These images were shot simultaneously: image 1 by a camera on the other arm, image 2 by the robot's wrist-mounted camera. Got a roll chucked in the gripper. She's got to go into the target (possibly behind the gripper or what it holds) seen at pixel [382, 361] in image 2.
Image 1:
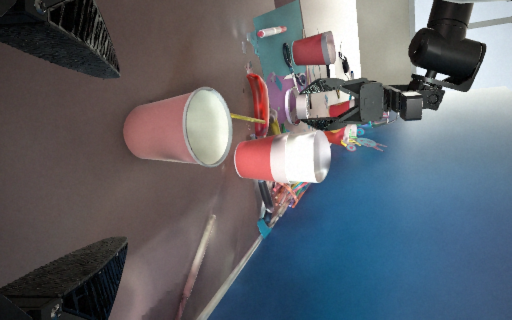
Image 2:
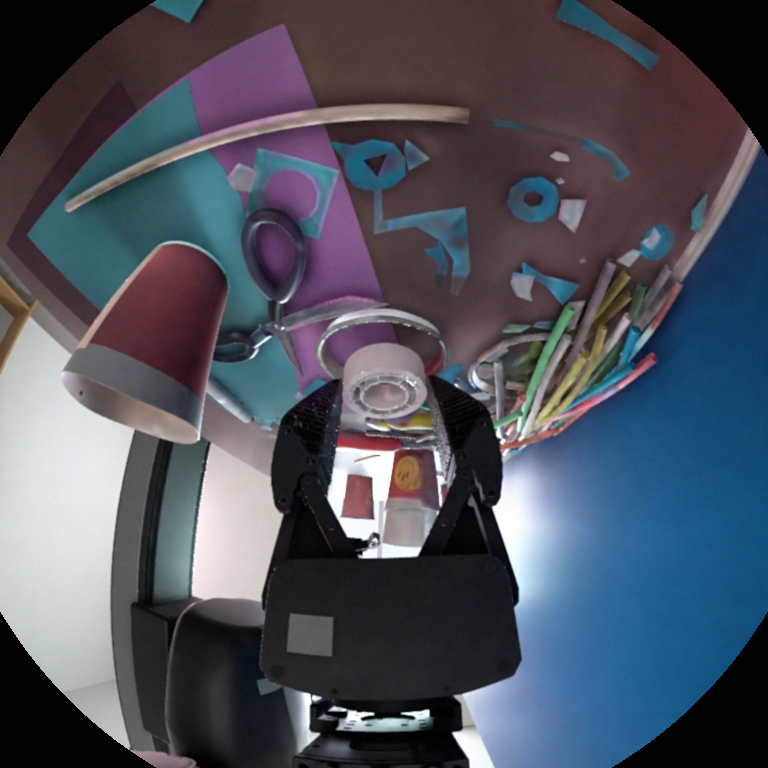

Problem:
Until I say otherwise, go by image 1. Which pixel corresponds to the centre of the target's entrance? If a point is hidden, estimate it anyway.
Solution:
(295, 106)
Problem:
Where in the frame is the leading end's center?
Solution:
(297, 107)
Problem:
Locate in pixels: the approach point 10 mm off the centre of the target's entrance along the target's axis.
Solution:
(300, 106)
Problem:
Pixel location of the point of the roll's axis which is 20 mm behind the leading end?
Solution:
(306, 106)
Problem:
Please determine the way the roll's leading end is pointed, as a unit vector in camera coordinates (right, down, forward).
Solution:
[-0.97, 0.02, 0.25]
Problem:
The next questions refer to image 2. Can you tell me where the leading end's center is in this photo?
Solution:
(384, 371)
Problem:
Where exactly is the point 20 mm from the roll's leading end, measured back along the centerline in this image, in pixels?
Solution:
(384, 396)
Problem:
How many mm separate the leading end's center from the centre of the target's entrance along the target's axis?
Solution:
6 mm
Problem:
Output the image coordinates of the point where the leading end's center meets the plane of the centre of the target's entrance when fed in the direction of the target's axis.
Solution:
(384, 364)
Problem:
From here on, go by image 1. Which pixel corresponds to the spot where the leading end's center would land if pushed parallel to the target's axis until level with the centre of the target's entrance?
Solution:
(295, 107)
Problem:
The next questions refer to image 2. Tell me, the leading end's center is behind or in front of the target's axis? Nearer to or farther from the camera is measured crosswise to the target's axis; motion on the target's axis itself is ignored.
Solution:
Behind
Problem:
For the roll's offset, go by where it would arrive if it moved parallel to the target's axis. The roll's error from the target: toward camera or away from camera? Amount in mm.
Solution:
Away from camera, 4 mm.
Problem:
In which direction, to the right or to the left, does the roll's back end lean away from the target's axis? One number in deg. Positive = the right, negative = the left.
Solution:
3
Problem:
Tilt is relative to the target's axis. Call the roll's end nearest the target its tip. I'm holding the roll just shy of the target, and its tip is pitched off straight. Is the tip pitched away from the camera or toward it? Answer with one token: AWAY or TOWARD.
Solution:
AWAY
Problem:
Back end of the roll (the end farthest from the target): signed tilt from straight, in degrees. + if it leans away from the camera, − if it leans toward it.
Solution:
-11°
